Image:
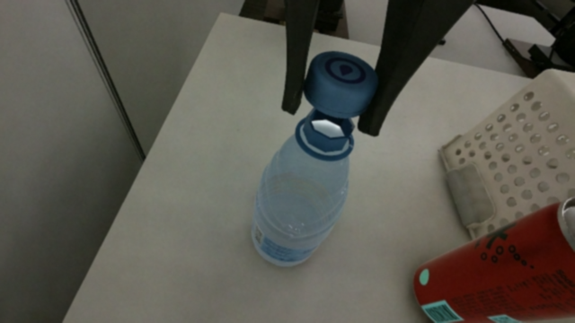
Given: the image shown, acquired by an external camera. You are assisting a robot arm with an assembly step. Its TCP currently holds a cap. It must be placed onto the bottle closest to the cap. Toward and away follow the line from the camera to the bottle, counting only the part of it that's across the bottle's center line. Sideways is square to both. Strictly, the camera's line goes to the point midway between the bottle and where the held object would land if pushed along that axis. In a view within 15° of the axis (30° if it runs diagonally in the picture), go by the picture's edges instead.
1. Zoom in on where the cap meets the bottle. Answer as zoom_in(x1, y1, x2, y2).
zoom_in(280, 40, 400, 160)
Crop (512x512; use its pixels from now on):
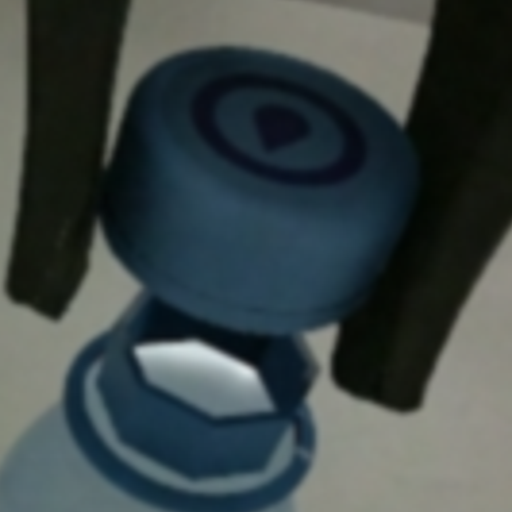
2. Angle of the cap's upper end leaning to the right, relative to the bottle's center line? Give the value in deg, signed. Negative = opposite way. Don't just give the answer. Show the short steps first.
Leading end at x=236, y=232
10 mm back along its center line: x=267, y=155
If it were straight, that would be at x=267, y=155
The difference has a component of 0.0 px to the right
At about 9.84 px/mm, that's 0.0 / 9.84 = 0.0 mm
Its upper end leans asin(0.0 / 10) = 0° that way
So: 0
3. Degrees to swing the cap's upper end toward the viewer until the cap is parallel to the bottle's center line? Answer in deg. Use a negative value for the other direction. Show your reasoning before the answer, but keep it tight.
If it were straight, the cap would be seen about 54° from end-on
It's seen about 54° from end-on
Its upper end leans 54 - 54 = 0°
So: 0
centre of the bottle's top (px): x=218, y=347
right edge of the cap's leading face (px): x=372, y=285
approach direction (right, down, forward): [-0.17, 0.58, 0.79]
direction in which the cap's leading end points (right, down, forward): [-0.17, 0.58, 0.79]
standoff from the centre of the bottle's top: 15.0 mm
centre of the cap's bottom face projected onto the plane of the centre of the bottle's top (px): x=197, y=331
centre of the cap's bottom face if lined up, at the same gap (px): x=260, y=249
